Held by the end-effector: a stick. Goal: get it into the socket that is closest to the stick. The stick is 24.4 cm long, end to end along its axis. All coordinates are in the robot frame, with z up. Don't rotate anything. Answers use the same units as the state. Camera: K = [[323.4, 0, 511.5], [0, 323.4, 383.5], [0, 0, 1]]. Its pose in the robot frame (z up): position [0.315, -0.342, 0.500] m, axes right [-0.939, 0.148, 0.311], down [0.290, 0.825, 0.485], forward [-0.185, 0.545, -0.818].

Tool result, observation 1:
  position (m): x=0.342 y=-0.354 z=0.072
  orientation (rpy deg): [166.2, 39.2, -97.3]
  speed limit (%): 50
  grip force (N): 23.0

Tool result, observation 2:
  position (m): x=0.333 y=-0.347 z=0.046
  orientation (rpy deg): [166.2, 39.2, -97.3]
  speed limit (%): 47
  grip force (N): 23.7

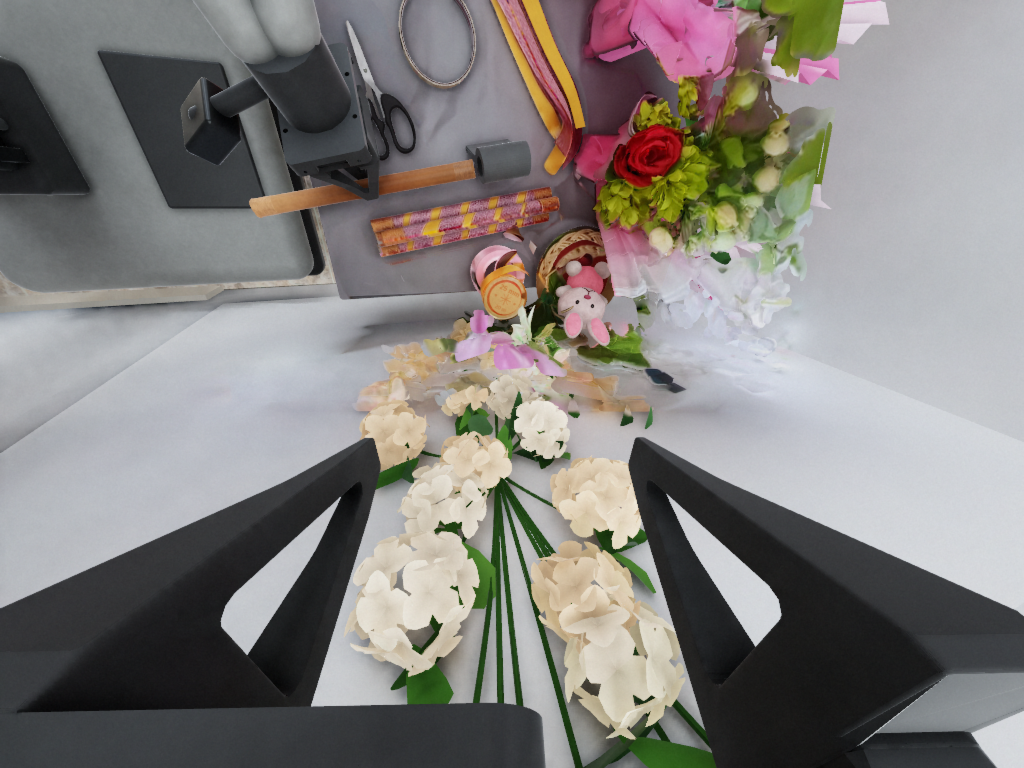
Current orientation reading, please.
[166.2, 39.2, -97.3]

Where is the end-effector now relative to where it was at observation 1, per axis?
x=-0.009 y=0.007 z=-0.026

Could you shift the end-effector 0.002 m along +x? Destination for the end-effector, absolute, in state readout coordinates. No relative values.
x=0.335 y=-0.347 z=0.046
